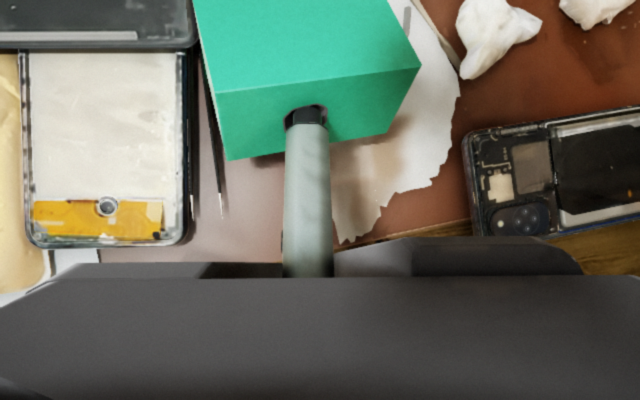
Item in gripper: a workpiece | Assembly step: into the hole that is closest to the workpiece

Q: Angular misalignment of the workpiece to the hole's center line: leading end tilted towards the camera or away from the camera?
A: away
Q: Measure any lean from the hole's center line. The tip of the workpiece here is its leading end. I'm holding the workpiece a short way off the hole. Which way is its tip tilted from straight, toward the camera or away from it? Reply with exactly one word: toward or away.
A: away
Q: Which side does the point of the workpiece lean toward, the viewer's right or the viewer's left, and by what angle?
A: The viewer's right, 14°
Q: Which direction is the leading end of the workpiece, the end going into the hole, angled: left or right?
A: right
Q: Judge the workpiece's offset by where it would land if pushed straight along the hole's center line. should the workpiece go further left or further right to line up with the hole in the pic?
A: further left
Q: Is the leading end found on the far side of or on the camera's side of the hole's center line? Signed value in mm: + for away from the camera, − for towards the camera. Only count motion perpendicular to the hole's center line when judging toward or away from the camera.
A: -6
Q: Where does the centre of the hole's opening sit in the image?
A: [305, 120]
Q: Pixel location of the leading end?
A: [307, 114]
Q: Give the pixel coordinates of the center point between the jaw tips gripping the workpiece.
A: [308, 278]
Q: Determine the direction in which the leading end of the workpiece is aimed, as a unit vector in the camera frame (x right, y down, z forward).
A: [-0.02, -0.87, 0.49]
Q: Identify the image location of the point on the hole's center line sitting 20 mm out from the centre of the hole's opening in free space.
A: [319, 159]
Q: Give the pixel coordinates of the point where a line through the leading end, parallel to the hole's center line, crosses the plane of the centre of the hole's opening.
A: [306, 111]
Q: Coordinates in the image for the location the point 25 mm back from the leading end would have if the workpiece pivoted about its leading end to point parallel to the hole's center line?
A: [325, 165]
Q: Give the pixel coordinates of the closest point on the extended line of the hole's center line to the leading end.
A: [306, 123]
